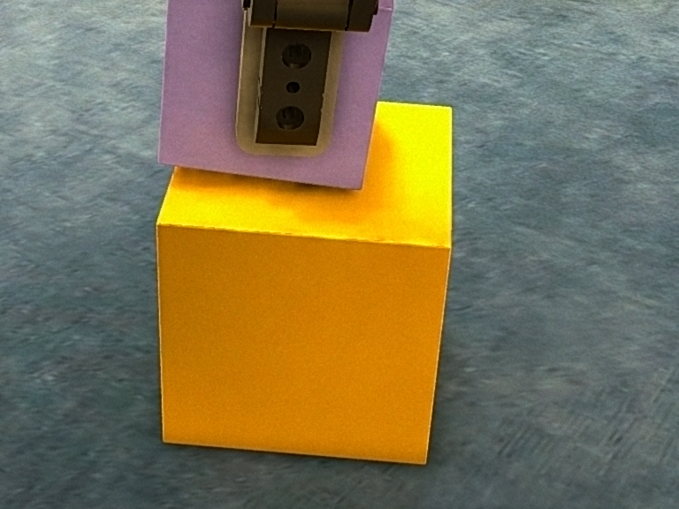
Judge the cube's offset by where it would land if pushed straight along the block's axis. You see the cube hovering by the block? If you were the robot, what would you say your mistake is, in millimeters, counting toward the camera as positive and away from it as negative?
-7.9 mm
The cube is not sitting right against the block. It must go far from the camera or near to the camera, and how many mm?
Near to the camera, by 7.9 mm.
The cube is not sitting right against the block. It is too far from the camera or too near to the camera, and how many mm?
Too far from the camera, by 7.9 mm.
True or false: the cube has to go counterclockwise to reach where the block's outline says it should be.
False.
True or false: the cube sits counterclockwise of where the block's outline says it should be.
True.
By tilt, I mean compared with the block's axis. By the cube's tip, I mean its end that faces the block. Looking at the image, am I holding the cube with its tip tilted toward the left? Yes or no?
Yes
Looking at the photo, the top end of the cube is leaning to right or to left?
right
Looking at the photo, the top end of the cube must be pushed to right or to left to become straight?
left
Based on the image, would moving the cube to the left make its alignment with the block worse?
Yes
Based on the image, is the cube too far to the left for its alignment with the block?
Yes
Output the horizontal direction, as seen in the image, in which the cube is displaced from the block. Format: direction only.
left
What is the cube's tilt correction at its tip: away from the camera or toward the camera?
The tip needs 3° toward the camera.
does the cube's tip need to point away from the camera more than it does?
no
